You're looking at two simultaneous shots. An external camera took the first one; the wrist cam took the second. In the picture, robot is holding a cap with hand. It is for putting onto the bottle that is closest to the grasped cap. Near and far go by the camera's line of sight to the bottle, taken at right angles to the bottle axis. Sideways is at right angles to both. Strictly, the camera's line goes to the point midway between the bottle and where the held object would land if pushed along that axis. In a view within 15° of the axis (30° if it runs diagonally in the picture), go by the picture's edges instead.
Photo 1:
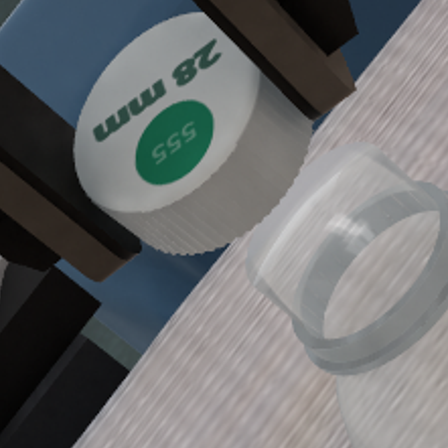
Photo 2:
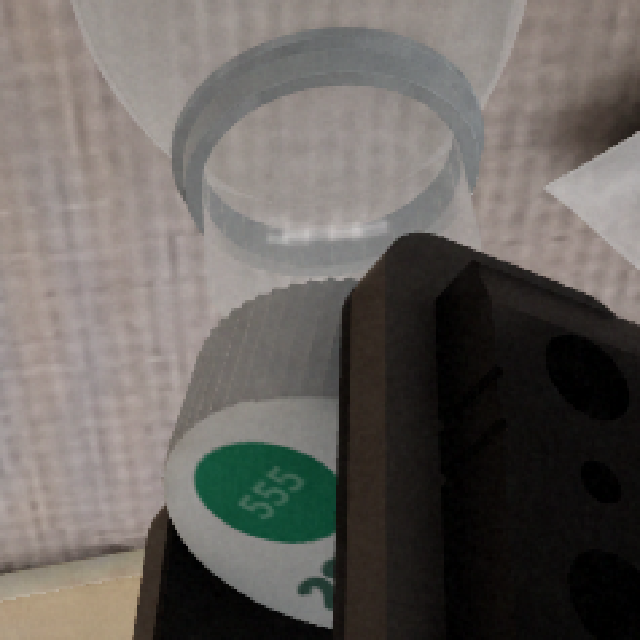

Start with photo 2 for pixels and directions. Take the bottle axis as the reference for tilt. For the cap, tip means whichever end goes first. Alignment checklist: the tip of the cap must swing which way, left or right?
left
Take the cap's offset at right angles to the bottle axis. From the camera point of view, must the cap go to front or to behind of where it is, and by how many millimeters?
To behind, 2 mm
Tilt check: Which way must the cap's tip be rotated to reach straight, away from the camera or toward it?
The tip must be rotated 7° toward the camera.
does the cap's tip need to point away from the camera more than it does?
no
